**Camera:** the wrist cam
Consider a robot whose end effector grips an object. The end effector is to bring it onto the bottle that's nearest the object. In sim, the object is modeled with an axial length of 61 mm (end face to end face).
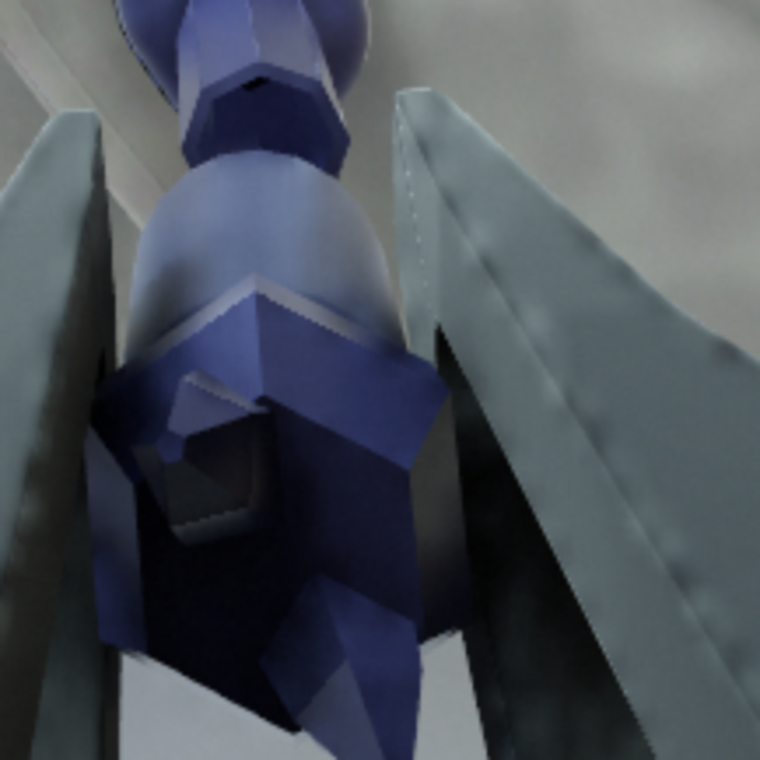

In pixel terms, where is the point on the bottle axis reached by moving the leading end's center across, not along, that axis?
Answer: (277, 231)
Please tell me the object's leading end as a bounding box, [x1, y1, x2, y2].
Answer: [135, 149, 384, 408]
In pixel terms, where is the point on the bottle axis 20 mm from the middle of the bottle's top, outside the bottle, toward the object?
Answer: (277, 227)
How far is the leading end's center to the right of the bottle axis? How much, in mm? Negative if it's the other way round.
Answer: -2.0
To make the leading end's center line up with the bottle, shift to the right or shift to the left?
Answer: right
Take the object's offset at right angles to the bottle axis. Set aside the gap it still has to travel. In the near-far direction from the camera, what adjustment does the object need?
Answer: Move it nearer the camera.
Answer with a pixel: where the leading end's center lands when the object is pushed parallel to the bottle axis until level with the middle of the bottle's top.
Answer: (249, 184)
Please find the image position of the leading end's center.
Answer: (259, 277)
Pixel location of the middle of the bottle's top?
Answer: (265, 144)
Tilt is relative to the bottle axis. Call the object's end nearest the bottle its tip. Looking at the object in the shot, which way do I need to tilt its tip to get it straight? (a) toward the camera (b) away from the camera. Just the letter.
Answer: a
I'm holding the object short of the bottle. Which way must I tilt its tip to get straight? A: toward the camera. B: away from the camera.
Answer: A
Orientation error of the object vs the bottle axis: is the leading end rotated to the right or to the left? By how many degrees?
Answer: 0°
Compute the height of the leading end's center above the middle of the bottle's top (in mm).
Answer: 20.8
